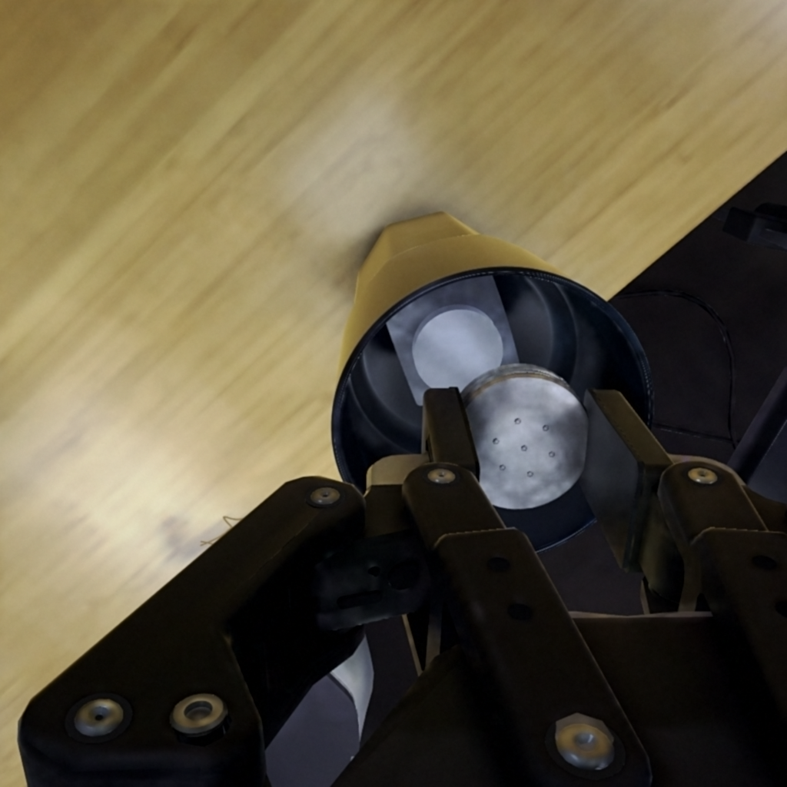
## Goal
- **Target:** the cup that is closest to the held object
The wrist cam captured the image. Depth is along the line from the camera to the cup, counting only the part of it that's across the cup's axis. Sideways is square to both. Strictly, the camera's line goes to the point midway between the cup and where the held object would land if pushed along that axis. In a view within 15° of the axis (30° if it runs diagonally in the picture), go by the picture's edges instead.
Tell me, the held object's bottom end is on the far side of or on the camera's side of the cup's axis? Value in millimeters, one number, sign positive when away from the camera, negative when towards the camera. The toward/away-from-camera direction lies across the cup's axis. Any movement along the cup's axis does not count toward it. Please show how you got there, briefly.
Leading end at [515, 430], cup at [494, 427]
Gap along the axis ≈ 11.8 mm
Pushed straight in, it lands at [504, 408]
Its miss has a component of 13.5 px towards the camera
Scale that way ≈ 3.79 px/mm
Offset = 13.5 / 3.79 = 3.6 mm
Answer: -3.6

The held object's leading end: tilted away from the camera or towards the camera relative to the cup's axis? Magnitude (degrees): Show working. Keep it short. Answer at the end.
If it were straight, the held object would be seen about 29° from end-on
It's seen about 23° from end-on
Its back end leans 29 - 23 = 6° towards the camera, so its leading end points away from the camera
Answer: 6 degrees away

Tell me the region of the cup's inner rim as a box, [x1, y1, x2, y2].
[338, 275, 646, 557]

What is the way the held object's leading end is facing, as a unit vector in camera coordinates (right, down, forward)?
[-0.04, -0.30, 0.95]

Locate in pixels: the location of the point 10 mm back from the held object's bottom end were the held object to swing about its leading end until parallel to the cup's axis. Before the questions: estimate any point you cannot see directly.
[525, 451]

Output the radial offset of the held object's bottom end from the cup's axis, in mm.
5.3

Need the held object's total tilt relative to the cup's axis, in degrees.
6
